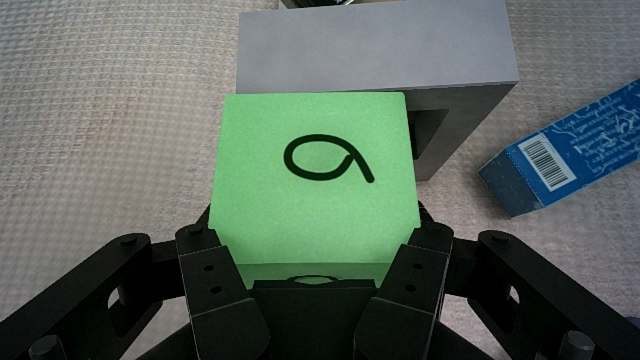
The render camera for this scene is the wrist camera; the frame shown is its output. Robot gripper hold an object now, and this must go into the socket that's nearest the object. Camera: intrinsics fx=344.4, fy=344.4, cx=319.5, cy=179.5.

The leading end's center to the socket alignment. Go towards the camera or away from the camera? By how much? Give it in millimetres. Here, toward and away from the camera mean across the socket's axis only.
26.0 mm away
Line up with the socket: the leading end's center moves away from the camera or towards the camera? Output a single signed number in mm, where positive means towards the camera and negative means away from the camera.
-26.0
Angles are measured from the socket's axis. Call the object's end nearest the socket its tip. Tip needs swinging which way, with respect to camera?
Toward the camera.
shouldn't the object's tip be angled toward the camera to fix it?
yes
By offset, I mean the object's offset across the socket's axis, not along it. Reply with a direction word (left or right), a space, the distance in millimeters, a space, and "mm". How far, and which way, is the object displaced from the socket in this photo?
left 24.1 mm
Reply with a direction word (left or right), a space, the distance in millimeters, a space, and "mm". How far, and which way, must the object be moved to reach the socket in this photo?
right 24.1 mm
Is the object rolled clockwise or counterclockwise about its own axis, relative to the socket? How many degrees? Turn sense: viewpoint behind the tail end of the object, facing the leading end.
4.6° clockwise
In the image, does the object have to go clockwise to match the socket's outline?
No.
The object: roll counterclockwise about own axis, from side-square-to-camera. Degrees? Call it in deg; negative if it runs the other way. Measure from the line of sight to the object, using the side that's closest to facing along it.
0.9
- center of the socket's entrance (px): (361, 142)
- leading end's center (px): (315, 138)
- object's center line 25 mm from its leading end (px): (314, 185)
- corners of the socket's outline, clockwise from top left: (282, 117), (450, 108), (418, 159), (302, 164)
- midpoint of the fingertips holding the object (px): (315, 208)
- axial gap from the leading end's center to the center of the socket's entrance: 6.5 mm
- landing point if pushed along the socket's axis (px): (314, 125)
